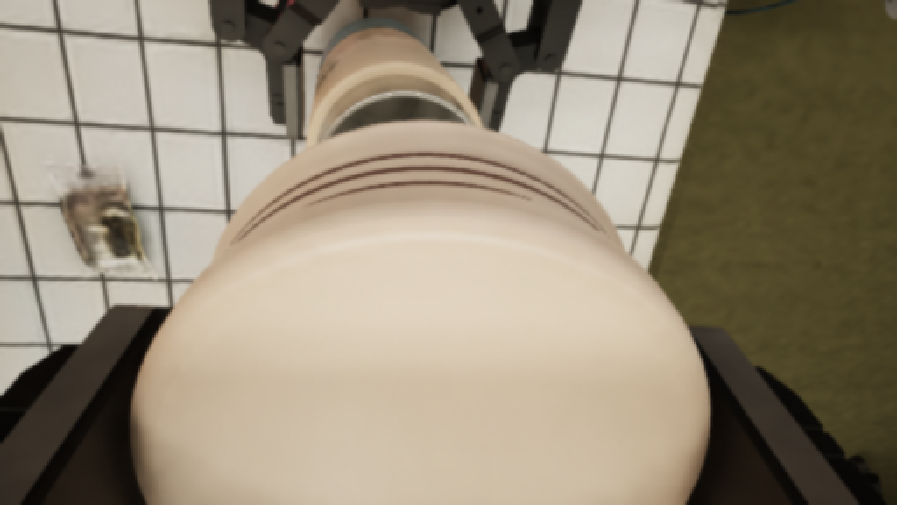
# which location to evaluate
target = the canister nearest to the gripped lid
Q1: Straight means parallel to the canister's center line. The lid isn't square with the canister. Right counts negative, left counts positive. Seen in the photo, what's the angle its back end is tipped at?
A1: 6°
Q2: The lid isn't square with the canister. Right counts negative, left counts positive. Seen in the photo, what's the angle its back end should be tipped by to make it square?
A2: -6°
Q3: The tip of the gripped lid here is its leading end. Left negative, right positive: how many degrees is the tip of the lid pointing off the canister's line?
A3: 6°
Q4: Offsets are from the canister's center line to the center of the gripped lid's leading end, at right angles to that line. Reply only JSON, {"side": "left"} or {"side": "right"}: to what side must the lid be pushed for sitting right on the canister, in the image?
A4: {"side": "right"}
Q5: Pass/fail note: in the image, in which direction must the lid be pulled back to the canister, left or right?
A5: Right
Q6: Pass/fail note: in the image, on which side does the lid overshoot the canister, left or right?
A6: Left
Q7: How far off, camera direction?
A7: 14.8 mm too close to the camera.
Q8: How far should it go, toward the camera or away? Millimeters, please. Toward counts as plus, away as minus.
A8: -14.8 mm
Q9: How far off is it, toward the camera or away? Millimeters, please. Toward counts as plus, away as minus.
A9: +14.8 mm
